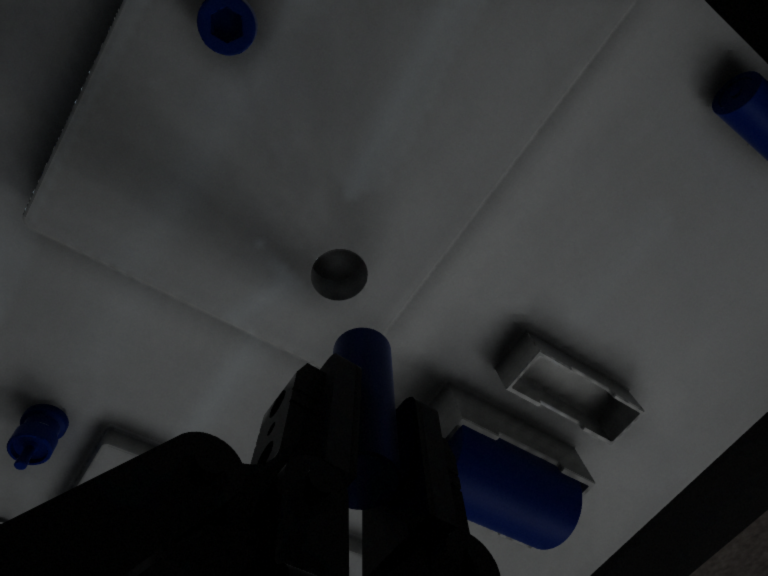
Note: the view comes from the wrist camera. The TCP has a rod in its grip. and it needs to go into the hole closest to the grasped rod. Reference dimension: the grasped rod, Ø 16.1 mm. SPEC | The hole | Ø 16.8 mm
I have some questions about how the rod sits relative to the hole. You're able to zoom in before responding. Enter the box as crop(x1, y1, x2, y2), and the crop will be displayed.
crop(160, 200, 530, 570)
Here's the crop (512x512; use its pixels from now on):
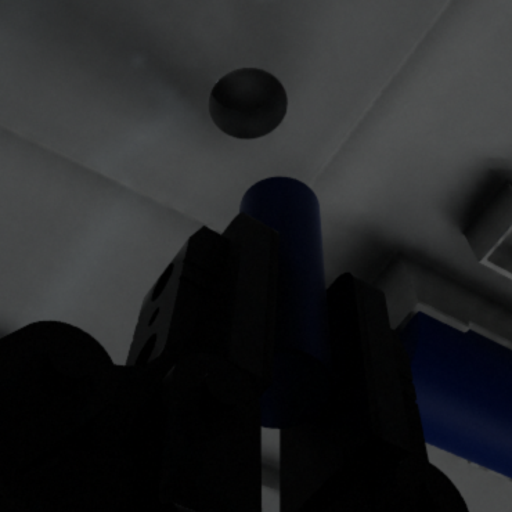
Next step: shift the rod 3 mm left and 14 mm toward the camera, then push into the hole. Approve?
Not yet. Tilt the rod's tail end 6° right, pivoting on its leading end. Then make that move, and push it straight in.
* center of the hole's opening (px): (248, 104)
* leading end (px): (279, 209)
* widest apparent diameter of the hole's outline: 78 px
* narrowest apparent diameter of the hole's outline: 70 px
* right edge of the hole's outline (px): (286, 97)
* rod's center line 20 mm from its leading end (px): (279, 270)
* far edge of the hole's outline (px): (253, 138)
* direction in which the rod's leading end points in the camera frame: [-0.03, -0.45, 0.89]
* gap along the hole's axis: 21 mm
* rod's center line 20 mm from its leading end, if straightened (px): (290, 270)
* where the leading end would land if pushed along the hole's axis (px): (270, 158)
